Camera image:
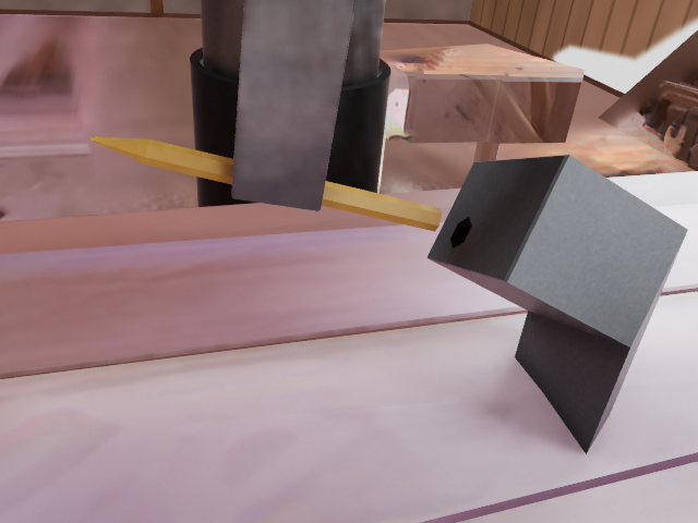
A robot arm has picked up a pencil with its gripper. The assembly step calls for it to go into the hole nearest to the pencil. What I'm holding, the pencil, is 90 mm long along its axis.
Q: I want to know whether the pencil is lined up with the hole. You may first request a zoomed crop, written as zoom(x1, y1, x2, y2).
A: zoom(290, 140, 500, 350)
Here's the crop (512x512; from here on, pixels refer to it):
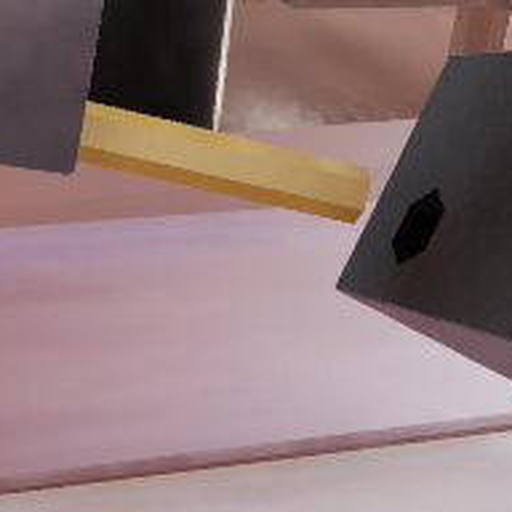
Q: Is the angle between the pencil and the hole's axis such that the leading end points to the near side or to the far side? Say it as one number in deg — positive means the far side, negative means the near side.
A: -6
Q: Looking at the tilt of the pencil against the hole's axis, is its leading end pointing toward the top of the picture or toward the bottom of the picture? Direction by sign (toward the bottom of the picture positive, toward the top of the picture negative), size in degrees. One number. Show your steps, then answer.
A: Leading end at [361, 196]
30 mm back along its center line: [93, 133]
If it were straight, that would be at [124, 67]
The difference has a component of 73.5 px toward the bottom of the picture
At about 9.56 px/mm, that's 73.5 / 9.56 = 7.7 mm
Its rear end leans asin(7.7 / 30) = 15° that way, so its leading end points toward the top of the picture
Final answer: -15
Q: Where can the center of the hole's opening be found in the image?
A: [417, 227]
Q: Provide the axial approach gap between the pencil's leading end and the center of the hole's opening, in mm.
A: 7.4
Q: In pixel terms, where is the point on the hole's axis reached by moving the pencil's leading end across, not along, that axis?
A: [362, 197]
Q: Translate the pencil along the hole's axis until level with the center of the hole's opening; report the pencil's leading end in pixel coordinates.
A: [415, 225]
